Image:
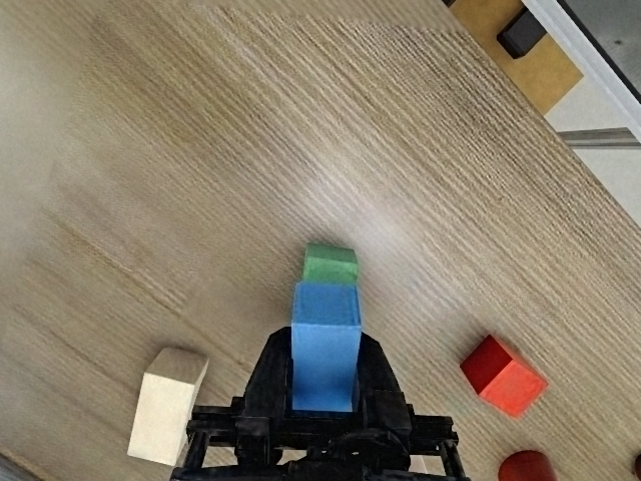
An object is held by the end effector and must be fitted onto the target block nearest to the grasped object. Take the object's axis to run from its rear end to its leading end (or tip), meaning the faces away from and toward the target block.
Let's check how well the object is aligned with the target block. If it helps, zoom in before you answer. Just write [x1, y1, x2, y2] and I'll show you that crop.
[240, 190, 430, 380]
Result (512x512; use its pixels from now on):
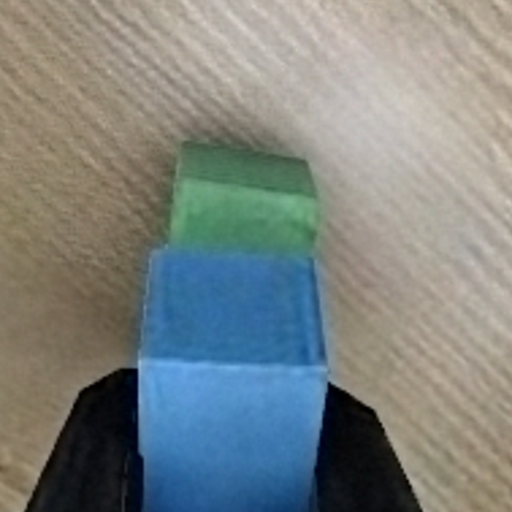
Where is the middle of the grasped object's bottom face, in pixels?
(223, 379)
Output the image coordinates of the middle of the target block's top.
(228, 323)
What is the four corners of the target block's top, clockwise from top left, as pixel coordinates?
(176, 175), (325, 197), (277, 460), (137, 441)
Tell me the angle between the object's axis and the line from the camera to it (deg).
42 deg
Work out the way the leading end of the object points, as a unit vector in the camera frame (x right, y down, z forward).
[0.01, -0.48, 0.88]
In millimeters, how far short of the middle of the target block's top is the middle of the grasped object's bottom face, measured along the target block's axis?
16 mm
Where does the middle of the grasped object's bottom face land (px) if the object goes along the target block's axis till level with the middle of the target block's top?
(222, 339)
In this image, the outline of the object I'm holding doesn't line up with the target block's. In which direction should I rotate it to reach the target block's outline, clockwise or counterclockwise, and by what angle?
Clockwise, 5°.
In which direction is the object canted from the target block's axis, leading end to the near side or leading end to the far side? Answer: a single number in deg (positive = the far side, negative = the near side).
-15
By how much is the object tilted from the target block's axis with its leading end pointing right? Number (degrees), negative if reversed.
1
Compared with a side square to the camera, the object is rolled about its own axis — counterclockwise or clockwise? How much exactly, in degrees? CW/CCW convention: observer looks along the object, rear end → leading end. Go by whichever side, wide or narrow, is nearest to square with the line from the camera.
clockwise, 3 deg
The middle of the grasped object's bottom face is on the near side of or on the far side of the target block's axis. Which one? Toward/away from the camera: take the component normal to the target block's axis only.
far side
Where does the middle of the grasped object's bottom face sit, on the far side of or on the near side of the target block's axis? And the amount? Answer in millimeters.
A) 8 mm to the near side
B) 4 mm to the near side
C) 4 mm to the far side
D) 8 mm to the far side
C
